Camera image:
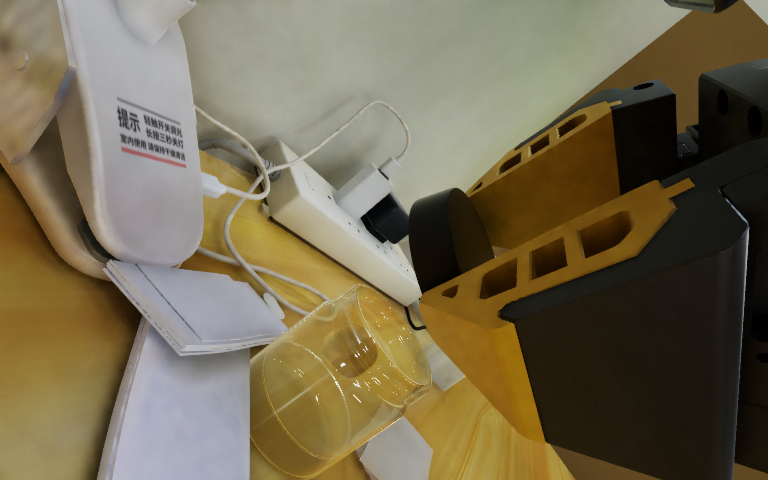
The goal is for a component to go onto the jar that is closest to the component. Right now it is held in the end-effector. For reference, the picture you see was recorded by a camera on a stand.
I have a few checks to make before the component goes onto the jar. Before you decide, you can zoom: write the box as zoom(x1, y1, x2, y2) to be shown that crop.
zoom(280, 110, 600, 430)
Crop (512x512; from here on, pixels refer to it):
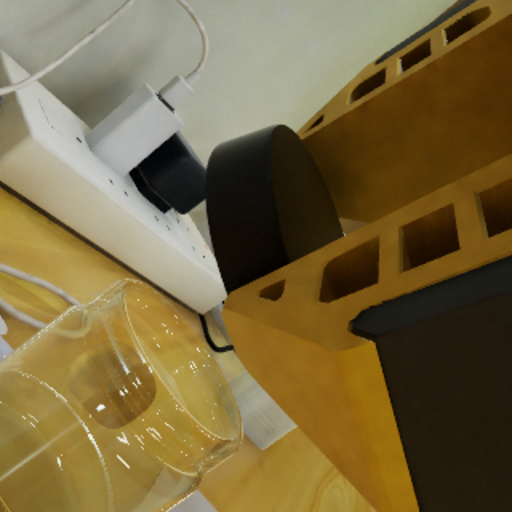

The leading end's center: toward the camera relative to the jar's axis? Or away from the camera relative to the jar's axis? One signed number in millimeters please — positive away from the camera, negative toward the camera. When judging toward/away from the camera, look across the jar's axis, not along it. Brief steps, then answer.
Leading end at [256, 254], jar at [183, 357]
Gap along the axis ≈ 27.7 mm
Pushed straight on, it lands at [156, 329]
Its miss has a component of 5.9 px toward the camera
Scale that way ≈ 1.33 px/mm
Offset = 5.9 / 1.33 = 4.4 mm
Answer: -4.4

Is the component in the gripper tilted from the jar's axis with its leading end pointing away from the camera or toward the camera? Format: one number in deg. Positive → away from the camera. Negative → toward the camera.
15

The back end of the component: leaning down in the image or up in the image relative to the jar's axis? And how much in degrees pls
down, 21°

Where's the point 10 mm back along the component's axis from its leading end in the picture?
[301, 243]

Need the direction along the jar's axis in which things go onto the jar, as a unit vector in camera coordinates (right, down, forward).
[-0.77, 0.61, 0.17]

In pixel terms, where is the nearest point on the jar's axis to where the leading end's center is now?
[282, 285]
